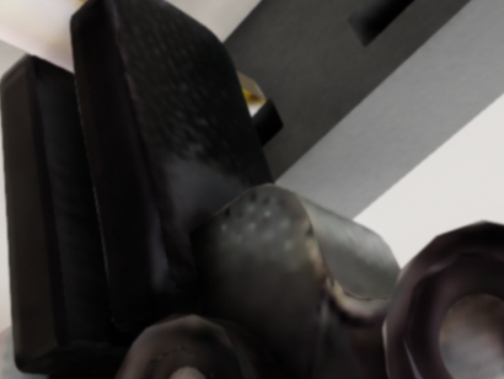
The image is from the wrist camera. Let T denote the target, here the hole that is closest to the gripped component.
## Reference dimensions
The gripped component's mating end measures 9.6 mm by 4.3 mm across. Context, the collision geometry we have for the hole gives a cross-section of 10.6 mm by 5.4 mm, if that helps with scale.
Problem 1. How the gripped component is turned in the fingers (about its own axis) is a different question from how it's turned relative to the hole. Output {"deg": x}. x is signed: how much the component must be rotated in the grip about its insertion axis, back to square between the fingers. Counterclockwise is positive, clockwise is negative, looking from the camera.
{"deg": -10.8}

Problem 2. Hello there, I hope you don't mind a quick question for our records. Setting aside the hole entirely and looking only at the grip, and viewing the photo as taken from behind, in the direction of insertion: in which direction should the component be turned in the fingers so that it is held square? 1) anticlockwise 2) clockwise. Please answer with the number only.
2

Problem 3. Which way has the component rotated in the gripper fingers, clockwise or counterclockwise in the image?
Counterclockwise

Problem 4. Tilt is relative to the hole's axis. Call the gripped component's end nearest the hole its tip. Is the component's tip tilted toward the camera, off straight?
No.

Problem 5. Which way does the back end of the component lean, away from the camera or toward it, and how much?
Toward the camera, 4.1 degrees.

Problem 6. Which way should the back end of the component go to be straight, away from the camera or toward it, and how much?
Away from the camera, 4.1 degrees.

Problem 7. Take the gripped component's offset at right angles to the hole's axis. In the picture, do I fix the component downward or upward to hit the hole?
Fix it downward in the picture.

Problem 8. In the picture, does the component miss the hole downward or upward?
It misses upward in the picture.

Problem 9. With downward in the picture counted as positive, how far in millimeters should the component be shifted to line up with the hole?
+2 mm

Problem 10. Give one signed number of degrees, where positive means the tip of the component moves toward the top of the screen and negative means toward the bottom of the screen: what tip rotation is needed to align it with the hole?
9.4

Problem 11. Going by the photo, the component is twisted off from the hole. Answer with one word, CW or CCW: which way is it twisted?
CCW

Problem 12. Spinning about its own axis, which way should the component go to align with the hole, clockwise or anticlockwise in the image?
It should go clockwise.

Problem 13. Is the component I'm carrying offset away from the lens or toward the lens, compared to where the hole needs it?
It's offset toward the lens.

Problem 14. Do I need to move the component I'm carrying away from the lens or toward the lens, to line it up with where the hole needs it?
I need to move it away from the lens.

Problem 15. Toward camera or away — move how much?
1 mm away from the camera.
